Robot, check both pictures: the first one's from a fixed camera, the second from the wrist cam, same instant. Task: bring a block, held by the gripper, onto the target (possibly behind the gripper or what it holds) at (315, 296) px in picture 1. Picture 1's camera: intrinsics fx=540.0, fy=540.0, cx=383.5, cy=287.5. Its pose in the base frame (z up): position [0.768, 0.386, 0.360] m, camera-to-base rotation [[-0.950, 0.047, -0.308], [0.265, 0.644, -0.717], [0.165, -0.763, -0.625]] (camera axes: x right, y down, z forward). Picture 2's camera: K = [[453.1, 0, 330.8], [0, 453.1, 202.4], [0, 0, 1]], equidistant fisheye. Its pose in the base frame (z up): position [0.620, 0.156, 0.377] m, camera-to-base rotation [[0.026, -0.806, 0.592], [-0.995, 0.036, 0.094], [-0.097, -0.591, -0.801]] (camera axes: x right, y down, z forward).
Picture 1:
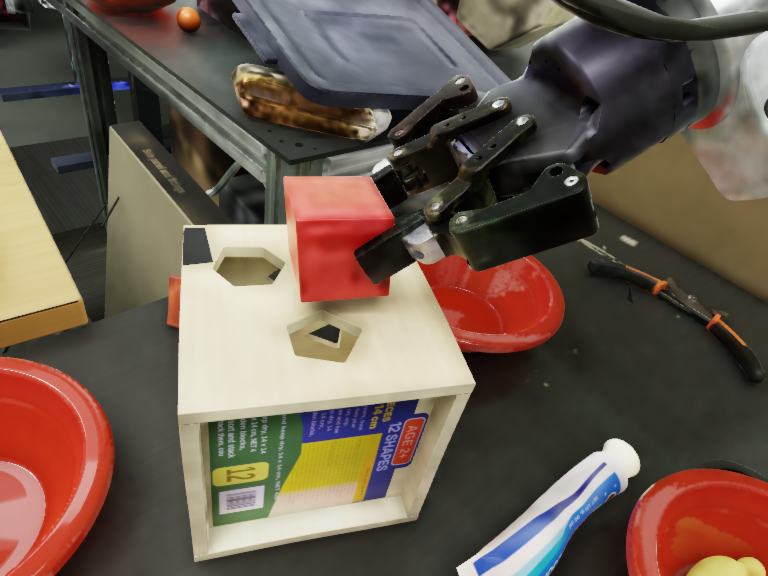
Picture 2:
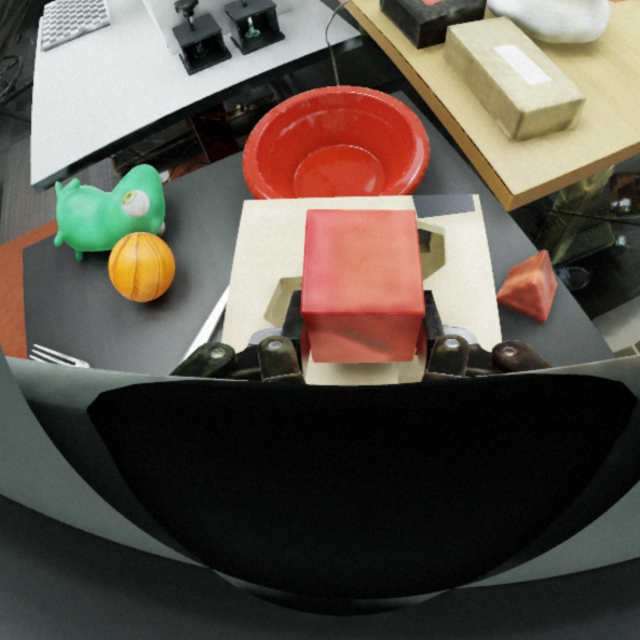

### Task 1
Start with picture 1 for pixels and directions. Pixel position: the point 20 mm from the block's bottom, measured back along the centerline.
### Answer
(340, 242)
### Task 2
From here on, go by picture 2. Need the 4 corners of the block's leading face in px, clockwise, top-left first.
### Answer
(316, 273), (407, 270), (413, 361), (312, 364)
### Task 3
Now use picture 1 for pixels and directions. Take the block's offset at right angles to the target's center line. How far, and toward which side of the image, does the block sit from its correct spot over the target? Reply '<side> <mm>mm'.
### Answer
right 10mm
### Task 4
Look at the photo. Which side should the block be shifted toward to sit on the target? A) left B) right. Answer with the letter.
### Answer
A
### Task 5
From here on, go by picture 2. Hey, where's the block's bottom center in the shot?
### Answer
(362, 315)
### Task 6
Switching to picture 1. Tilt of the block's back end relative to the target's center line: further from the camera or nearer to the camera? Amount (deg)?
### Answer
0.2° nearer
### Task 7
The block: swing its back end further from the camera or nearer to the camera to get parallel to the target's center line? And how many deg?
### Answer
0.2° further
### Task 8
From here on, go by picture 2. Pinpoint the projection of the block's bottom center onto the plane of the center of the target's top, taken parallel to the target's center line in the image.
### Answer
(363, 326)
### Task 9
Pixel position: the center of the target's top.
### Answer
(360, 306)
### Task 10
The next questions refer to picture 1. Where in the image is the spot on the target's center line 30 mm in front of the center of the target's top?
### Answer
(320, 252)
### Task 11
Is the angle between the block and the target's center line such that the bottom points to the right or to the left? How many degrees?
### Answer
1.3° right
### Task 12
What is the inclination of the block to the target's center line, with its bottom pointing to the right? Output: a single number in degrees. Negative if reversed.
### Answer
+1.3
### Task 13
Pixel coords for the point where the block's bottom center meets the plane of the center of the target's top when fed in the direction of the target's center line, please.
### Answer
(334, 293)
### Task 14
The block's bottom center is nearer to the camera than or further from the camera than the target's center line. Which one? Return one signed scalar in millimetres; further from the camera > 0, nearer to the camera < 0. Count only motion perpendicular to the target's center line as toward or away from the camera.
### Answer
+5
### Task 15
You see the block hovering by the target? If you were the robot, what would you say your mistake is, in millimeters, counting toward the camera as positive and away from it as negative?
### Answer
-5 mm
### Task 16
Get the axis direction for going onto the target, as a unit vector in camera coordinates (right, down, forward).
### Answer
[-0.16, 0.76, 0.62]
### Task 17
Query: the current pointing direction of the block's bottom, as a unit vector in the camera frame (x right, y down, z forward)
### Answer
[-0.14, 0.76, 0.63]
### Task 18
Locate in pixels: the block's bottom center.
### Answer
(337, 272)
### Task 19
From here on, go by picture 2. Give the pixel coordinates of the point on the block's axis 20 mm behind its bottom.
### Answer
(360, 297)
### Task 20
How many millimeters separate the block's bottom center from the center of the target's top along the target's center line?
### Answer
15 mm
